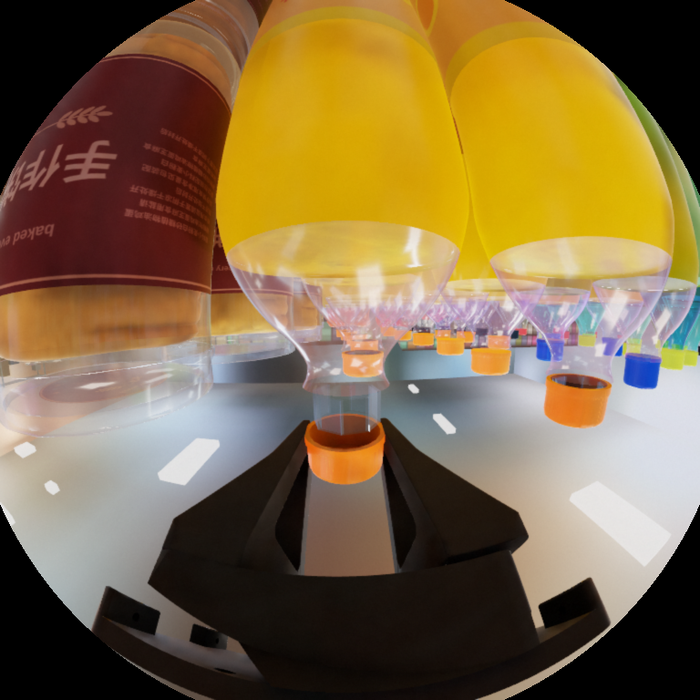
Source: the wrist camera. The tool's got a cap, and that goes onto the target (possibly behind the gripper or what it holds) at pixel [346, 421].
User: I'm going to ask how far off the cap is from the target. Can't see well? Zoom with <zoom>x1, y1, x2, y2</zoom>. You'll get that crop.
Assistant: <zoom>280, 370, 410, 500</zoom>
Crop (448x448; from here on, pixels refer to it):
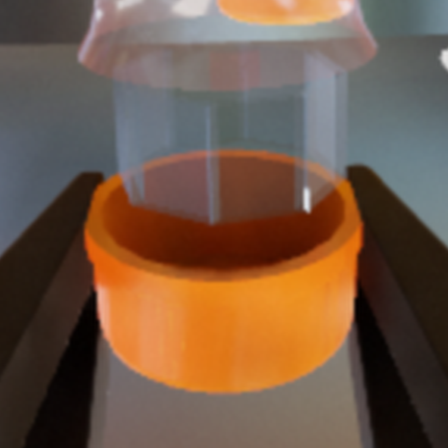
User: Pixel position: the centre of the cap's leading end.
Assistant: [223, 206]
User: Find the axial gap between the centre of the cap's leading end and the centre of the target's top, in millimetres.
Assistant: 2.8 mm
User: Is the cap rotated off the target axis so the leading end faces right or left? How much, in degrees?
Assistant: 0 degrees
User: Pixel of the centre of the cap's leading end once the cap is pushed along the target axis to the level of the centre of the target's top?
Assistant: [222, 184]
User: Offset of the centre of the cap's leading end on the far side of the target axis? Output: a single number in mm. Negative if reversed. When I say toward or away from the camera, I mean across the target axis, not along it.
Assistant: -2.3
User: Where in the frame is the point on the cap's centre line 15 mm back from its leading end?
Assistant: [226, 314]
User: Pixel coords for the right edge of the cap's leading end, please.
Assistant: [362, 201]
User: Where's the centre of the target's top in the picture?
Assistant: [230, 176]
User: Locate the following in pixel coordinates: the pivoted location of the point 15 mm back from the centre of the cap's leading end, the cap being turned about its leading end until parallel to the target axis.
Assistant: [226, 318]
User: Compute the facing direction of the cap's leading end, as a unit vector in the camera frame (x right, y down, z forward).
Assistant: [-0.02, -0.98, -0.19]
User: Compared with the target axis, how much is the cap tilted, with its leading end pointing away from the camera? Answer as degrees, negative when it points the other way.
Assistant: -4
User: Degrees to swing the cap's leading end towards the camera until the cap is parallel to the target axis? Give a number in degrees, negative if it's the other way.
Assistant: -4
